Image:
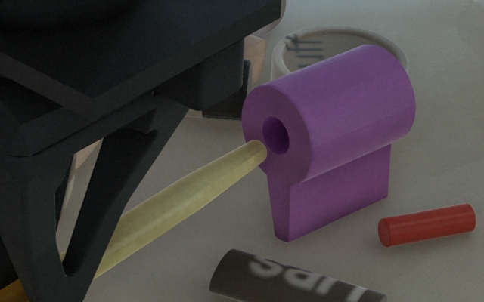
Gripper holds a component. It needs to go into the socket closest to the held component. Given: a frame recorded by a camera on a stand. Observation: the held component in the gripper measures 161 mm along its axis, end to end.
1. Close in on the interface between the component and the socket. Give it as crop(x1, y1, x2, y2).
crop(170, 60, 350, 240)
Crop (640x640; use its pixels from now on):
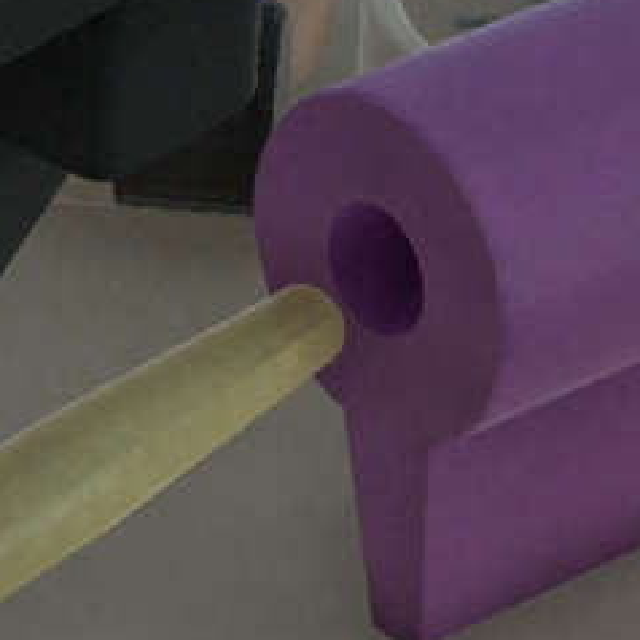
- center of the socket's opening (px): x=375, y=270
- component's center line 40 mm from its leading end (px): x=13, y=520
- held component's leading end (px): x=319, y=317
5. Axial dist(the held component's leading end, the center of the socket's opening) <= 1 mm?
no
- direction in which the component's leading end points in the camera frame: [0.62, -0.41, 0.66]
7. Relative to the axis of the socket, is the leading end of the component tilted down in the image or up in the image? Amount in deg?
up, 8°
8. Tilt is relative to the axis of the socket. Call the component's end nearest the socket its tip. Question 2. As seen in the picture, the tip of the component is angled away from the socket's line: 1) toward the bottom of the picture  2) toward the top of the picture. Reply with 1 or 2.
2
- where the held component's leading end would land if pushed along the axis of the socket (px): x=367, y=297
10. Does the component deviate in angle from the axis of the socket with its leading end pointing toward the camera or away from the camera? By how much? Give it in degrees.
away, 6°
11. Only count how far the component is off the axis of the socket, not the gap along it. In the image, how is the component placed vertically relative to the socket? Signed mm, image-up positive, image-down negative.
-1.9 mm
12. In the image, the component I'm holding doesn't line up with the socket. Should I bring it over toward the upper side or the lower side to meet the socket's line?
upper
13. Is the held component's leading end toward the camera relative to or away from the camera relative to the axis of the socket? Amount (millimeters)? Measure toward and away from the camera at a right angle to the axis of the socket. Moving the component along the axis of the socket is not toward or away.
away, 2.6 mm
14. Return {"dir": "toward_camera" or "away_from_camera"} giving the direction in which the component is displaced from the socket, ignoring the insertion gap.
{"dir": "away_from_camera"}
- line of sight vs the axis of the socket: 53°
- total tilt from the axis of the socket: 10°
